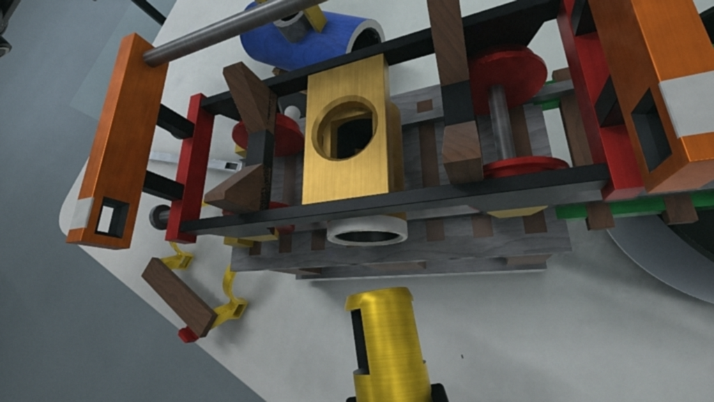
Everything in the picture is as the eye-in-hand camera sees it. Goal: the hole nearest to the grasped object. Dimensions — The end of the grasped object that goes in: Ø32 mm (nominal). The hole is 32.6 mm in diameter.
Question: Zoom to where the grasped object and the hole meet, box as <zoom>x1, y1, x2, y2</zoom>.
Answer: <zoom>250, 142, 510, 402</zoom>
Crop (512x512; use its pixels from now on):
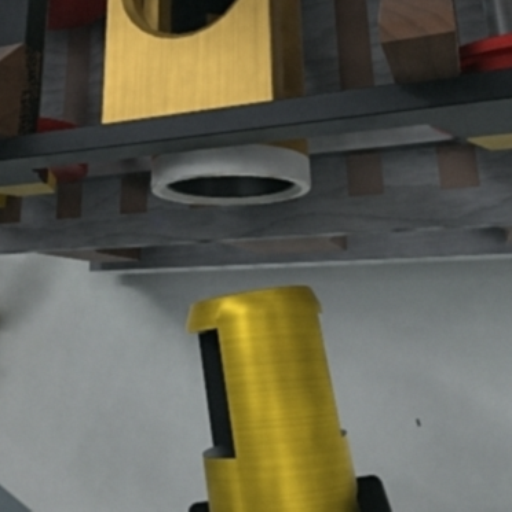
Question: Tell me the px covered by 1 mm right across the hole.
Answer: 3.9
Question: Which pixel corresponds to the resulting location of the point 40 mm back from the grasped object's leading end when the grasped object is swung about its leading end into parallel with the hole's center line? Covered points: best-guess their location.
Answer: x=256, y=485
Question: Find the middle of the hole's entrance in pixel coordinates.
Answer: x=230, y=189
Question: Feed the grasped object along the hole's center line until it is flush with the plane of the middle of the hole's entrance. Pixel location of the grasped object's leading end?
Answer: x=246, y=185
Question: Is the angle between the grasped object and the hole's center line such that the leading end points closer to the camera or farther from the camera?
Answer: farther
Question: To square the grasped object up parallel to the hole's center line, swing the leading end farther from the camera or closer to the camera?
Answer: closer
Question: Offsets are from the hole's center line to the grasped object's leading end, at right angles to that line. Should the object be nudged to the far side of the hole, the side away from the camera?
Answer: Yes
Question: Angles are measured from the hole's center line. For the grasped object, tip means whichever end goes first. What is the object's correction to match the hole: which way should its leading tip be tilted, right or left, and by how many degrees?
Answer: Right, 8 degrees
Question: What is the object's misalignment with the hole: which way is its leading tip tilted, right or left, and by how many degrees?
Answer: Left, 8 degrees
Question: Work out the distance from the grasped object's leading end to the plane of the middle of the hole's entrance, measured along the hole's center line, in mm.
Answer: 26.6 mm
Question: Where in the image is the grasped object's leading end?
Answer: x=250, y=295
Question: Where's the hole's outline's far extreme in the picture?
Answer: x=231, y=201
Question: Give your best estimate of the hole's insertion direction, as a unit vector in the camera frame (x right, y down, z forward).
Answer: [-0.01, -0.95, 0.30]
